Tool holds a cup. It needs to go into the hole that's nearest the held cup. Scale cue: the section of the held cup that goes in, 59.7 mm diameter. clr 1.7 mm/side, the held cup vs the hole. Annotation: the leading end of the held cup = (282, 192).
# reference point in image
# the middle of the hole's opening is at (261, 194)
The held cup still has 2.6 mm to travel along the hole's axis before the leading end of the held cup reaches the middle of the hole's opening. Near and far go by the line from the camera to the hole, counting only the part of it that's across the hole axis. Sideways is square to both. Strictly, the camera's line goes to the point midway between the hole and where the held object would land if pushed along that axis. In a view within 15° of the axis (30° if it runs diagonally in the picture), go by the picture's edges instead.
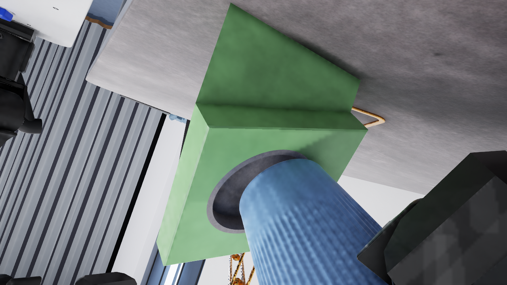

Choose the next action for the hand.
Tilt the cup's back end 2° to the right and 2° further from the camera, pivoting on its leading end. Move the cup 11.2 mm to the left and 6.1 mm nearer to the camera. Then guide it straight in.
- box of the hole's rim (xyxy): [212, 154, 307, 229]
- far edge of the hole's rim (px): (277, 217)
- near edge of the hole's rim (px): (243, 166)
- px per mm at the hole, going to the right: 1.6
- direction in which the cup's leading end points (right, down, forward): [-0.35, -0.61, 0.71]
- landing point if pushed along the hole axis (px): (280, 189)
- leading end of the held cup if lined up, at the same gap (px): (263, 197)
